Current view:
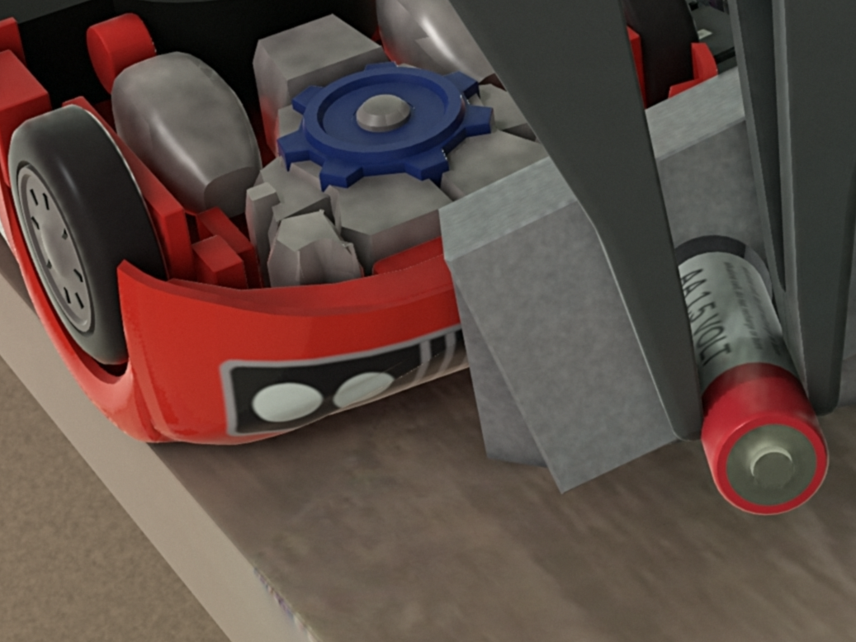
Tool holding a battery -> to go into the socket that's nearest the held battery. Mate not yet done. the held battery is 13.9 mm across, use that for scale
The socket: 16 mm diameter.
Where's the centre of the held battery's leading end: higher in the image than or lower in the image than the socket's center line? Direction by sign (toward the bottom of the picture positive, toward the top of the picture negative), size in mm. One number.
-0.2
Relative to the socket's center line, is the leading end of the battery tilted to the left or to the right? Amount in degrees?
2° left
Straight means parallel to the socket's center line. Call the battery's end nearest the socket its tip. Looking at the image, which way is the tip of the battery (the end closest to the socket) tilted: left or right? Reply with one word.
left
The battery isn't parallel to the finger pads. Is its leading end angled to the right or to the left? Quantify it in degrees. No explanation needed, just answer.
1° right
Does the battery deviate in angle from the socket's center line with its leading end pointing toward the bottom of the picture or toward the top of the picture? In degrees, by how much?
11° up
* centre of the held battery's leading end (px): (712, 298)
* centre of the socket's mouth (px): (712, 294)
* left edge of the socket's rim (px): (651, 294)
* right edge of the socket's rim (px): (772, 293)
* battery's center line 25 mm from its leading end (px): (741, 379)
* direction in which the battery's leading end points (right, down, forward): [-0.08, -0.40, 0.91]
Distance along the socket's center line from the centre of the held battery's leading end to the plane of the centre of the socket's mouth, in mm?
Hard to tell when looking along the axis: roughly 0 to 31 mm. A side view would help.
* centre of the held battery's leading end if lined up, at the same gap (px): (714, 300)
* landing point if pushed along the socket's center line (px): (710, 292)
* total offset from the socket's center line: 0.3 mm
